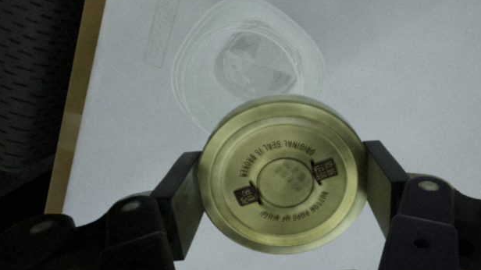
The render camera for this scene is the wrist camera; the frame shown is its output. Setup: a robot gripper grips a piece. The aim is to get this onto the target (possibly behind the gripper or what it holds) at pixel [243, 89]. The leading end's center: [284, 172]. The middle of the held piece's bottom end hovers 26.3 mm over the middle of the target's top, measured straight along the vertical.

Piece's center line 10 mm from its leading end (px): [285, 184]
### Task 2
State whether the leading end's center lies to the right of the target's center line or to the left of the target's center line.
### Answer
Right
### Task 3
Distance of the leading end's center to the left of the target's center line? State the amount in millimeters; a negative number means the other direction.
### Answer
-17.9
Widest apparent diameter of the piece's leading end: 162 px
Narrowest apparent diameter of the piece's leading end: 145 px
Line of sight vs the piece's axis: 27 deg
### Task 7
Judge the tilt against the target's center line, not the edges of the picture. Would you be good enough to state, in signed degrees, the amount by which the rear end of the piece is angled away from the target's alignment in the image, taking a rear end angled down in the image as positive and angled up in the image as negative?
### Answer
+4°
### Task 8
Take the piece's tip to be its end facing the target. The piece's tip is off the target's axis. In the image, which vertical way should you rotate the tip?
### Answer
Down
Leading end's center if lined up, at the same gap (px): [236, 98]
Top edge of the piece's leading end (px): [283, 92]
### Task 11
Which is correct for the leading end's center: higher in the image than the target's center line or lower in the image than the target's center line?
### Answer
Lower
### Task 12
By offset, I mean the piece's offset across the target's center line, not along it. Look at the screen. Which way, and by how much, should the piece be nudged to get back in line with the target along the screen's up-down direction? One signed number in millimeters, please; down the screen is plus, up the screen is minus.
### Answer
-30.2 mm
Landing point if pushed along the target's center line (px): [283, 150]
